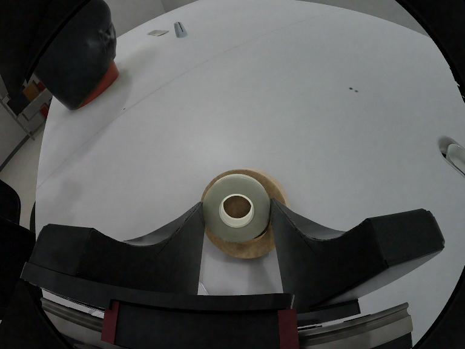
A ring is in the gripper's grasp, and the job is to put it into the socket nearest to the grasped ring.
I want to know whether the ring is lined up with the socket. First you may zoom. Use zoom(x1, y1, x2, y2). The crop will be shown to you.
zoom(200, 120, 340, 260)
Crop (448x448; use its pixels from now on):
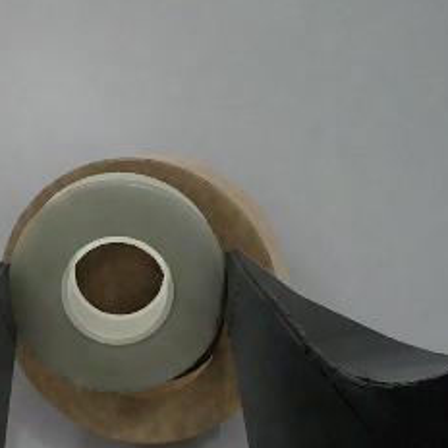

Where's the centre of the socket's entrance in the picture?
[129, 308]

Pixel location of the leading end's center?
[119, 271]

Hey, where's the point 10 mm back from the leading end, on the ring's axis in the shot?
[118, 282]

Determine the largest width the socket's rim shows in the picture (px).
190

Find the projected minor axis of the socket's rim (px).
174

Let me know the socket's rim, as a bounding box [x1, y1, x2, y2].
[43, 213, 224, 396]

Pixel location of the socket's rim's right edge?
[224, 315]

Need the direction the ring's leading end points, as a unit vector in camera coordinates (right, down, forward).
[0.05, -0.10, 0.99]

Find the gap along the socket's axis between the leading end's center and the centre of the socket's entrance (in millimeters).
12.0

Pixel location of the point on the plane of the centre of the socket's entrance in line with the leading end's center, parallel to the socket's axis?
[134, 262]

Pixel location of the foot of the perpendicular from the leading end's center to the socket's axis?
[114, 320]

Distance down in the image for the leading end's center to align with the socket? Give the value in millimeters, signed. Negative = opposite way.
12.1

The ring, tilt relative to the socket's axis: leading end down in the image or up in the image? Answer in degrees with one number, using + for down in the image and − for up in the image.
-2

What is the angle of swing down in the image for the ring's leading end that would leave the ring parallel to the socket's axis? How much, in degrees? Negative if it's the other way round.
2

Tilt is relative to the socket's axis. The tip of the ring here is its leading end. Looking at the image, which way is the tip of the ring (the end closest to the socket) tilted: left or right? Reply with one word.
left

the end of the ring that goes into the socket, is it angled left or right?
left

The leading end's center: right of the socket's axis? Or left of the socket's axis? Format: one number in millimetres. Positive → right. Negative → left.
1.3

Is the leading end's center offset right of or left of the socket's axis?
right
